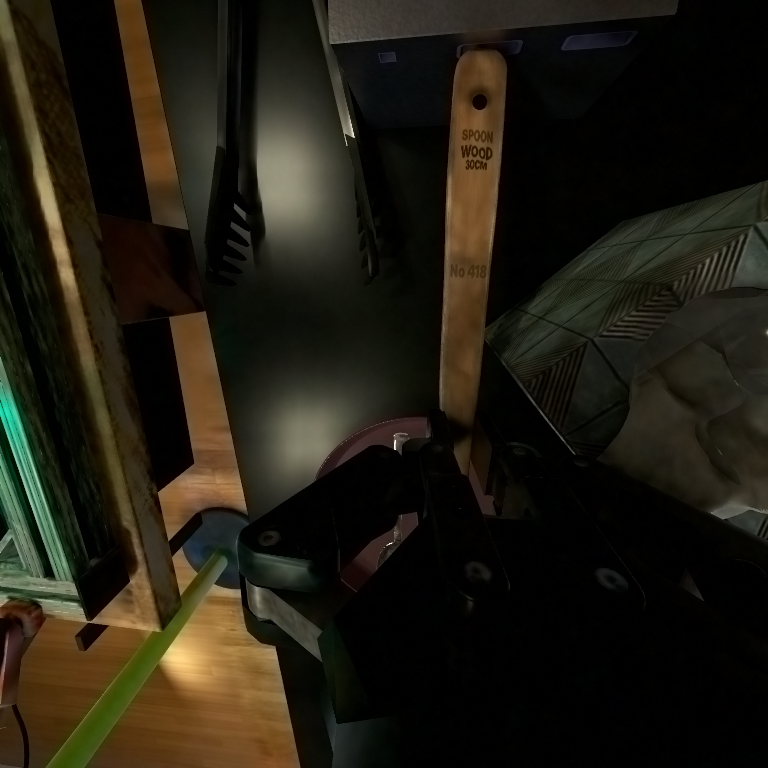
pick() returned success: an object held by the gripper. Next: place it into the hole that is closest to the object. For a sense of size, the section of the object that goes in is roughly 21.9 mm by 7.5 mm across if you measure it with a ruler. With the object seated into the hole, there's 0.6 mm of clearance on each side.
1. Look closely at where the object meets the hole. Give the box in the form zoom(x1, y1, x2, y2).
zoom(370, 20, 620, 270)
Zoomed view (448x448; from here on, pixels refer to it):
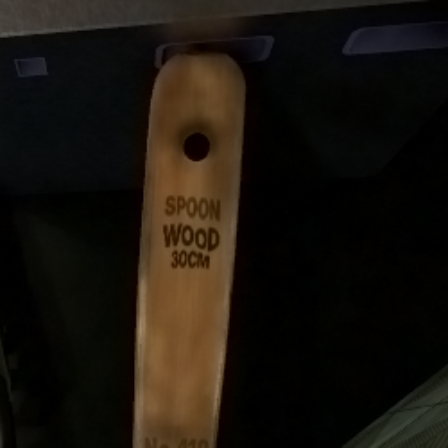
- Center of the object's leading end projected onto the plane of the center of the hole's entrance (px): (200, 54)
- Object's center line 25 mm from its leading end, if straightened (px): (191, 184)
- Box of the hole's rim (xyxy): [160, 37, 268, 67]

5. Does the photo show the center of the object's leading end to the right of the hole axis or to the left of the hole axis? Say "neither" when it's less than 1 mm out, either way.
Left
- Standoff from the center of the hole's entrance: 0.0011 m

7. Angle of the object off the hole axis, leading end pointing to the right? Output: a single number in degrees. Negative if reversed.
0
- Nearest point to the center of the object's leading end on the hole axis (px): (212, 58)

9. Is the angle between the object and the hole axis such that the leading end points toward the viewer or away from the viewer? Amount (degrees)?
12° away

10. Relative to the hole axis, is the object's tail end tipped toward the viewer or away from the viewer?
Toward
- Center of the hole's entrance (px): (212, 52)
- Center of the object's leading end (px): (199, 59)
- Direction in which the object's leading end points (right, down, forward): [0.05, -0.99, -0.09]

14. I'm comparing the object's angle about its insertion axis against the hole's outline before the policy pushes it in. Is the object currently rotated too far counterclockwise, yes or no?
No.

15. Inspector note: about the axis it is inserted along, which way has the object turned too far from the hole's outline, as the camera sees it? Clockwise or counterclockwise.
clockwise
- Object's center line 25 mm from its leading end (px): (192, 173)
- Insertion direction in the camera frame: [0.00, -0.96, -0.29]
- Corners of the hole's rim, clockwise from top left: (163, 45), (268, 37), (260, 60), (160, 67)
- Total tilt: 12°
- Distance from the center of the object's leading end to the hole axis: 0.0028 m
